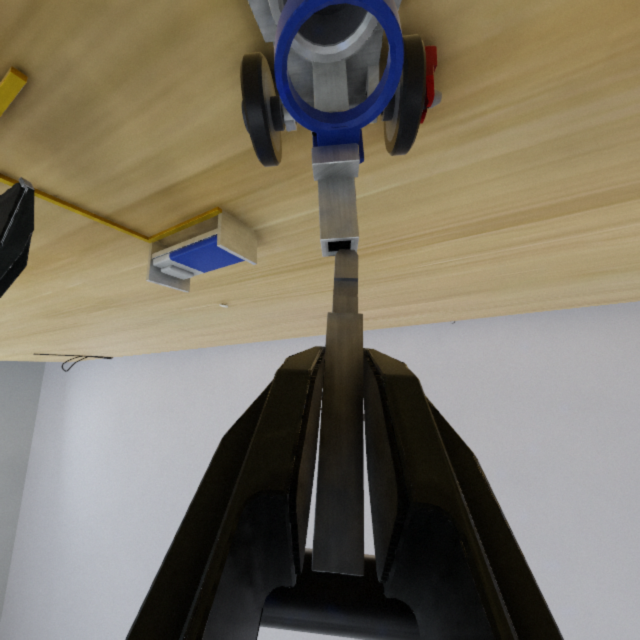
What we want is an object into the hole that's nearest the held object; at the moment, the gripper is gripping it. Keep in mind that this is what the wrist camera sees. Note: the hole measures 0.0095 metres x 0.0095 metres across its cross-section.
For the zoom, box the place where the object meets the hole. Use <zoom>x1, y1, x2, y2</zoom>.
<zoom>300, 220, 420, 340</zoom>
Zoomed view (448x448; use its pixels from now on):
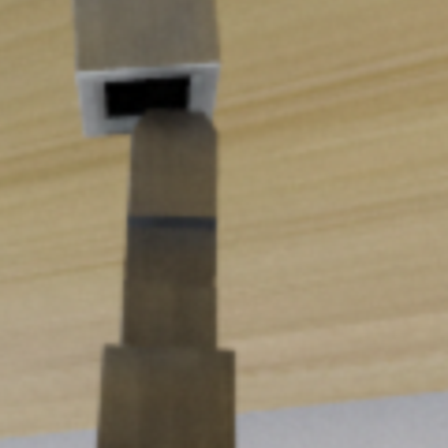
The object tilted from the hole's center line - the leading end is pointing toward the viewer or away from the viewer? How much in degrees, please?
away, 15 degrees
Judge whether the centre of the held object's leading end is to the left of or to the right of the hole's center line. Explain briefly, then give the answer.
Leading end at [173, 127], hole at [147, 104]
Gap along the axis ≈ 2.9 mm
Pushed straight in, it lands at [172, 103]
Its miss has a component of 24.4 px to the right
Scale that way ≈ 9.13 px/mm
Offset = 24.4 / 9.13 = 2.7 mm
So: right
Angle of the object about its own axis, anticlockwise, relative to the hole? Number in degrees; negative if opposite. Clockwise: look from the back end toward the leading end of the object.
-1
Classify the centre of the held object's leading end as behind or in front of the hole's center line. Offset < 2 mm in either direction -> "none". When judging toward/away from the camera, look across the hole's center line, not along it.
none
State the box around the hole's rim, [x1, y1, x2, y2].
[99, 77, 196, 128]
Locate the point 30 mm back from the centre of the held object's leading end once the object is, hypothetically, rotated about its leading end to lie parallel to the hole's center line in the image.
[191, 396]
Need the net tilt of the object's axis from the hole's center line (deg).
16 degrees
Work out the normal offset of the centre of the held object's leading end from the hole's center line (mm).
2.7 mm
